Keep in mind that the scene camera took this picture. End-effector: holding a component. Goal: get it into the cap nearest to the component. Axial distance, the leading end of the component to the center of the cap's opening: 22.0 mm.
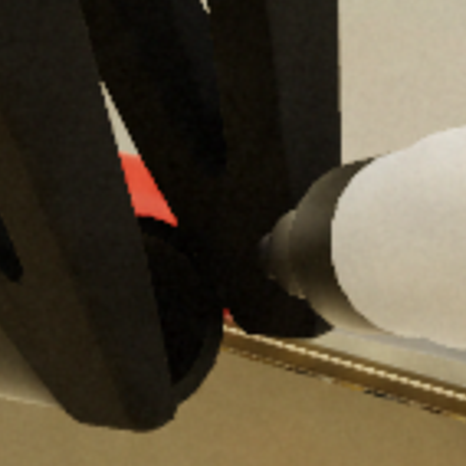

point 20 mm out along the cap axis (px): (241, 326)
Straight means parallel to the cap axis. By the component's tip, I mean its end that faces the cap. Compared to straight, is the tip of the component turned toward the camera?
No
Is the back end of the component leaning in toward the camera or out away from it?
toward
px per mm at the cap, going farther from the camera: 10.5
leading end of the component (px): (268, 256)
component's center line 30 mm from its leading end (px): (434, 241)
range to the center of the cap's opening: 30.4 cm
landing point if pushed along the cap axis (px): (147, 251)
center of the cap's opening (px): (133, 317)
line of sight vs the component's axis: 24°
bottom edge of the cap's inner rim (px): (128, 401)
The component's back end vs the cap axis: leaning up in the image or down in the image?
up
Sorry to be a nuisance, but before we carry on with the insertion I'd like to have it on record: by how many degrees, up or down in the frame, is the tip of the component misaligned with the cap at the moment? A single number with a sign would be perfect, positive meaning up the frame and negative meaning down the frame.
-3°
